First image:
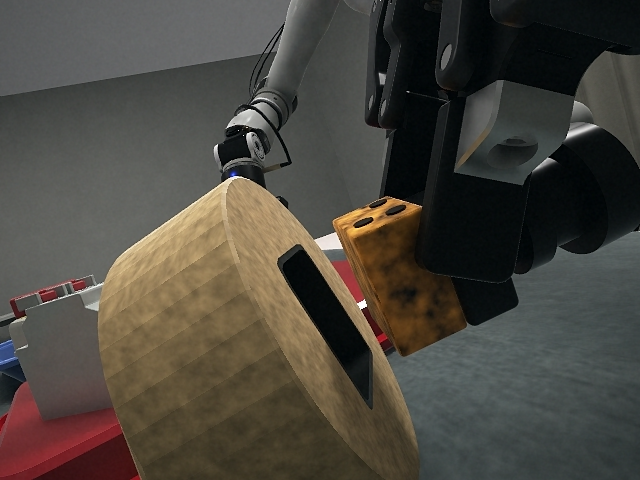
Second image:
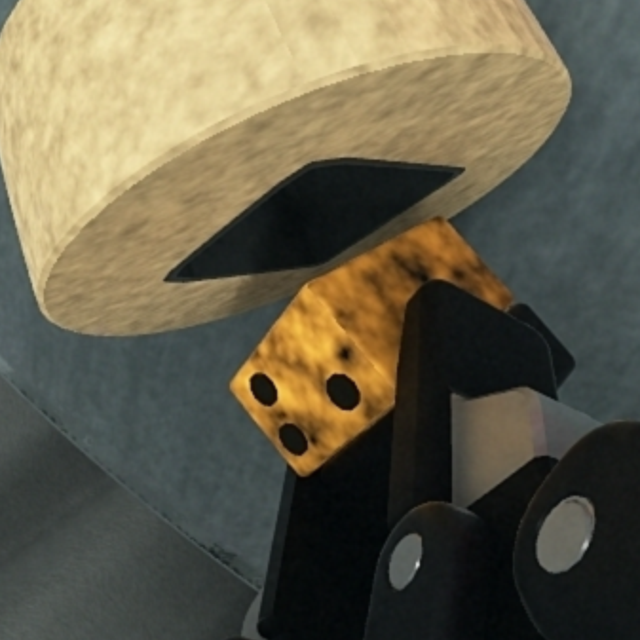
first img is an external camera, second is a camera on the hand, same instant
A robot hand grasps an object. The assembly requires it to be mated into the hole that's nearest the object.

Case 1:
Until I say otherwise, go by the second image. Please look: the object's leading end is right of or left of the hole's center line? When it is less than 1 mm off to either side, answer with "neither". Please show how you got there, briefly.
Leading end at [335, 297], hole at [318, 223]
Gap along the axis ≈ 12.1 mm
Pushed straight in, it lands at [304, 227]
Its miss has a component of 14.6 px left
Scale that way ≈ 6.36 px/mm
Offset = 14.6 / 6.36 = 2.3 mm
Answer: left
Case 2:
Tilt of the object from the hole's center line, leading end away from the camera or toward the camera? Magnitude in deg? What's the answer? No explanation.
0 degrees
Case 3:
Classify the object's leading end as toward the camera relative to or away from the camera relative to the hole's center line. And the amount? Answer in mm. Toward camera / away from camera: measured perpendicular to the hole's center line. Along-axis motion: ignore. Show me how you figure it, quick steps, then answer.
The second image: leading end at [335, 297], hole at [318, 223]
The first image: leading end at [363, 284], hole at [331, 314]
Let g be the gap along the axis, d the offset away from the second image's camera, and s the offset to the right in the second image
s ≈ -2.3 mm
In the second image it looks 11.2 mm out along the axis: 0.96 g + 0.28 d = 11.2
In the first image it looks -2.3 mm across the axis (down is positive): 0.91 d + 0.42 s = -2.3
Solving: g = 12.1 mm, d = -1.5 mm
Answer: 1.5 mm toward
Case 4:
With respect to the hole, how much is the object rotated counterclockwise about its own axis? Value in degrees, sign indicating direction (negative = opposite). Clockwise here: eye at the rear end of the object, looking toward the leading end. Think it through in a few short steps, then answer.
Across its leading end, its midline runs from [296, 343] to [381, 241]
Matched to the hole, that would run from [286, 349] to [391, 237]
So it's rolled about 11° counterclockwise
Answer: +11
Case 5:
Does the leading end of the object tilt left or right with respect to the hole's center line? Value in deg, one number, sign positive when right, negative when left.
-16
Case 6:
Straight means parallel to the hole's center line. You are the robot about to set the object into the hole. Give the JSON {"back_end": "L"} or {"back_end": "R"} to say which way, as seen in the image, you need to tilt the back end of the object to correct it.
{"back_end": "L"}
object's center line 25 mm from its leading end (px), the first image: [447, 245]
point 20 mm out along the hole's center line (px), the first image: [394, 276]
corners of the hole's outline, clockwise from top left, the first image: [278, 267], [302, 246], [369, 349], [368, 403]
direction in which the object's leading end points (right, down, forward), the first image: [-0.91, 0.41, -0.06]
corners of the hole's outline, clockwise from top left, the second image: [166, 281], [314, 162], [458, 172], [321, 263]
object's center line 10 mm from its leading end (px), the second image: [377, 347]
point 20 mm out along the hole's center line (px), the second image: [370, 339]
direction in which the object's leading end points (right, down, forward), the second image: [-0.64, -0.74, 0.21]
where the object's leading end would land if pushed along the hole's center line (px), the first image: [325, 307]
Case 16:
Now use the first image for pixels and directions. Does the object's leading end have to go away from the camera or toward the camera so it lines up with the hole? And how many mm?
1.4 mm away
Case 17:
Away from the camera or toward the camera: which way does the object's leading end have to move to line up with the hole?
away
